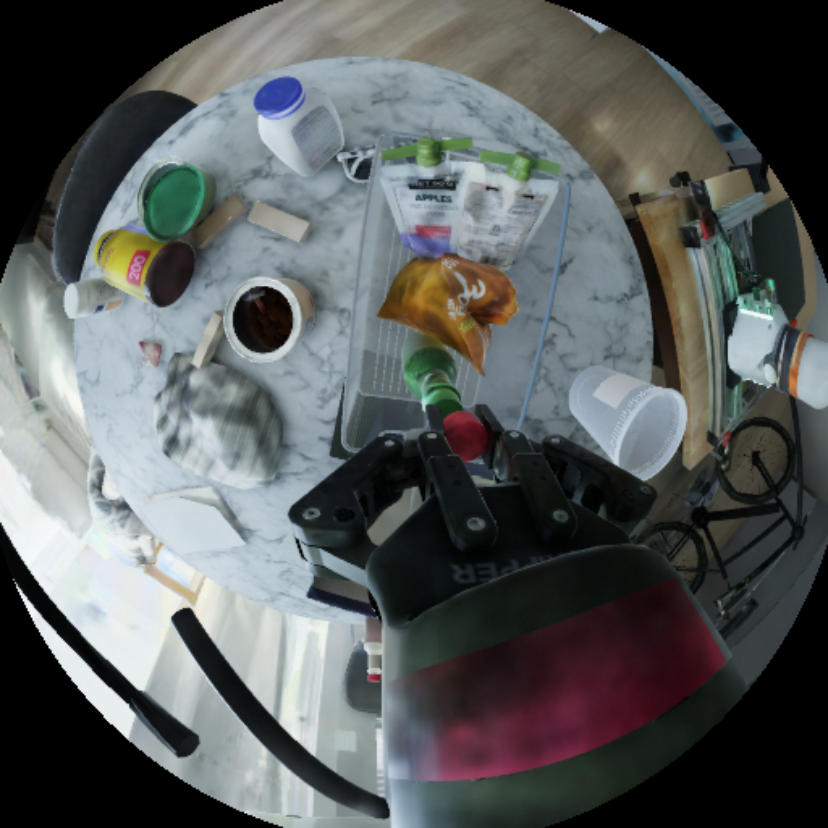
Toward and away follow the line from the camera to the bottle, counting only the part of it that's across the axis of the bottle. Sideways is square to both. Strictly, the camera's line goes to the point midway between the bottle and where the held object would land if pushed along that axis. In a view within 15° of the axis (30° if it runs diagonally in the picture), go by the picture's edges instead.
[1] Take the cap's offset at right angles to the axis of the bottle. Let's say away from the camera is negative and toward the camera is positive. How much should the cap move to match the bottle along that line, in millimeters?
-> +2.2 mm

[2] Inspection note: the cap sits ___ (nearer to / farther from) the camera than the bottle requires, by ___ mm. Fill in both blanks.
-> Farther from, 2.2 mm

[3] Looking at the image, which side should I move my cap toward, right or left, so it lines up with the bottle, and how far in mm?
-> Left, 3.7 mm
